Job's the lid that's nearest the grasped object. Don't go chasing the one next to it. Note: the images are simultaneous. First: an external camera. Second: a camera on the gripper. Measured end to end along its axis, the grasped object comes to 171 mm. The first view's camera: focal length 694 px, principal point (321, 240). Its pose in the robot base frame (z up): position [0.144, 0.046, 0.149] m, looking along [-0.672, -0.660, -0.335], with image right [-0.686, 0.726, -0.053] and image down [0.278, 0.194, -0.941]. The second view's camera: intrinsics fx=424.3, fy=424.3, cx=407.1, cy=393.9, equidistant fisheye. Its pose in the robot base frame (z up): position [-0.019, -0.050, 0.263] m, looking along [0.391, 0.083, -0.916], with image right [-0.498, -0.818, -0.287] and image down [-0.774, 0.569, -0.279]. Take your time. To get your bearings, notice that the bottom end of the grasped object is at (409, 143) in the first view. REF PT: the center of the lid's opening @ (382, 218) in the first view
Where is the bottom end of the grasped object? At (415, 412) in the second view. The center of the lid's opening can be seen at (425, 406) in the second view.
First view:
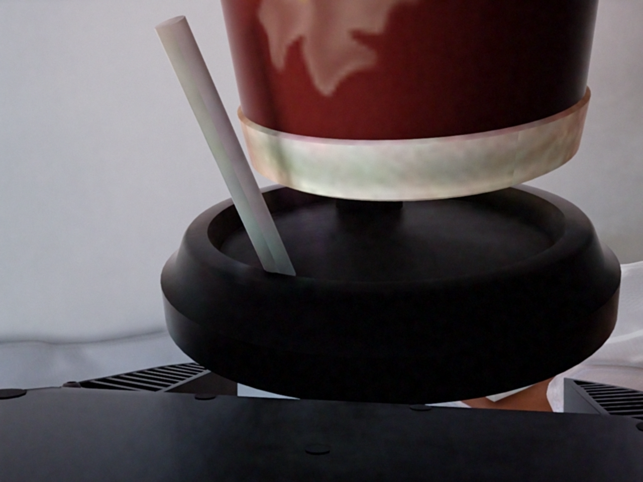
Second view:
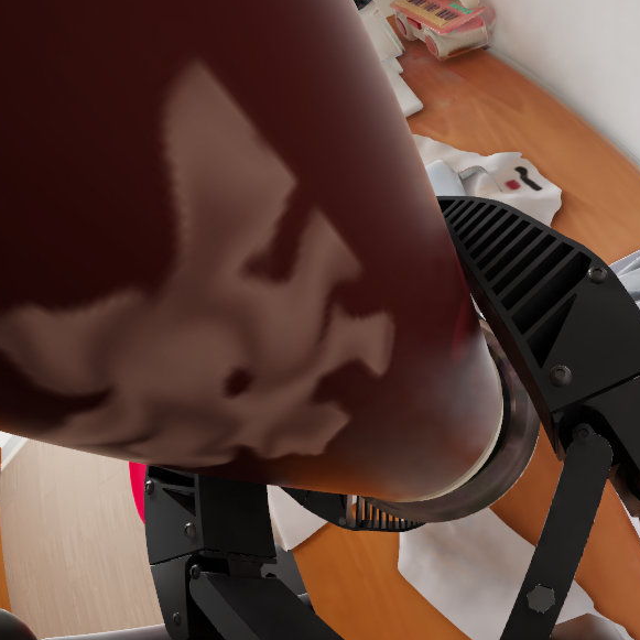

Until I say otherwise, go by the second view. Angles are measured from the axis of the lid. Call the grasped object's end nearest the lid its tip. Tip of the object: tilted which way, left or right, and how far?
5° to the right

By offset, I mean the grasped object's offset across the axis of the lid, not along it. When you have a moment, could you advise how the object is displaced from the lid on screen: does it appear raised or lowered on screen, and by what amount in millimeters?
Lowered, 6.0 mm

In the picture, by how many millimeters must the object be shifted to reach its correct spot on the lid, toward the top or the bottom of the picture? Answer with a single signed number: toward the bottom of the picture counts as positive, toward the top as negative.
-6.0 mm

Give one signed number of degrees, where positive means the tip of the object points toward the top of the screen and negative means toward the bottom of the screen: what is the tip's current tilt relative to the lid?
-3
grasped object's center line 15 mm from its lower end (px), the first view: (407, 67)
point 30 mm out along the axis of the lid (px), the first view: (378, 68)
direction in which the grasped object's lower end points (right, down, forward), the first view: [0.08, 0.91, 0.42]
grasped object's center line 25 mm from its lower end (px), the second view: (387, 389)
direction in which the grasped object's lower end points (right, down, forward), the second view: [0.36, 0.32, 0.88]
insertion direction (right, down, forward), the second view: [0.29, 0.28, 0.92]
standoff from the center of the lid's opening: 14.9 mm
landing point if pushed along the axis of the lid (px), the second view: (425, 421)
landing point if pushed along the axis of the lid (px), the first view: (410, 214)
